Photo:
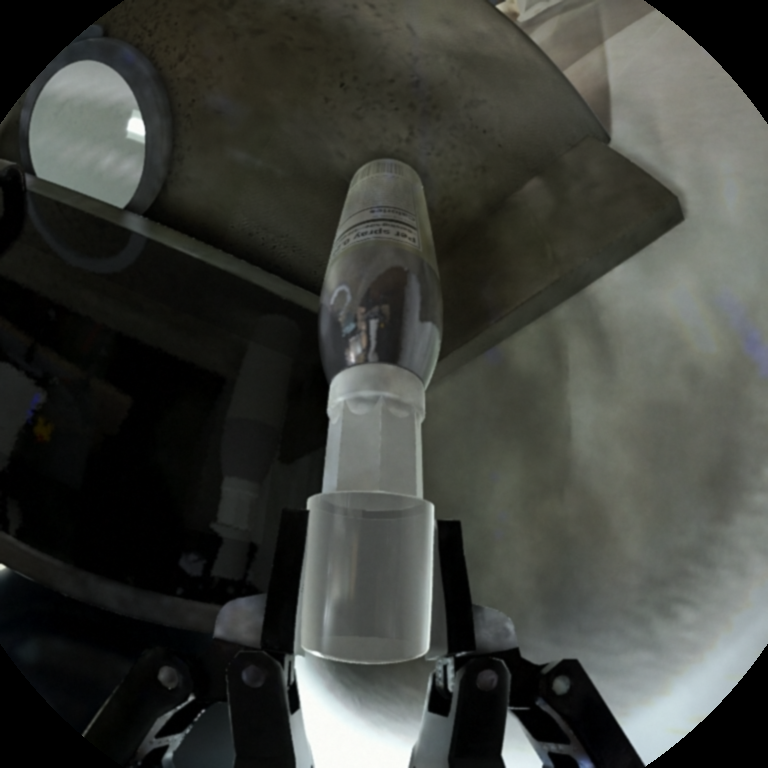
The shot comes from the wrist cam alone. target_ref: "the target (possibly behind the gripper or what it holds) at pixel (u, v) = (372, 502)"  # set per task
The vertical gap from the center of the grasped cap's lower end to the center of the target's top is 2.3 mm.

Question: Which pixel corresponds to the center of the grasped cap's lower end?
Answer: (370,508)
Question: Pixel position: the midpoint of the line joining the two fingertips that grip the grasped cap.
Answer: (369,529)
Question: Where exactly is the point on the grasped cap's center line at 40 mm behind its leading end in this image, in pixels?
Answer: (364,646)
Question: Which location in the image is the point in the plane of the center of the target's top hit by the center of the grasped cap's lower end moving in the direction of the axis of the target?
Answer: (370,500)
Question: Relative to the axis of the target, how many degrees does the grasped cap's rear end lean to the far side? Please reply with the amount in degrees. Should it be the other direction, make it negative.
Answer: -2
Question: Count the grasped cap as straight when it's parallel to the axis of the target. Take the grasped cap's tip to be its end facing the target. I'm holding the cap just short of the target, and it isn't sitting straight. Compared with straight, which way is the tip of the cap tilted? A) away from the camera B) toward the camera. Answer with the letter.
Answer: A
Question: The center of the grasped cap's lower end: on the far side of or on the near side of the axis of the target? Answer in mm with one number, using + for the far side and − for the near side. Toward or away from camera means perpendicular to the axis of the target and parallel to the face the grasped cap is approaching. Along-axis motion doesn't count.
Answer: -2.9
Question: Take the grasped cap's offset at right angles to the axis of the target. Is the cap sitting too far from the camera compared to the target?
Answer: No
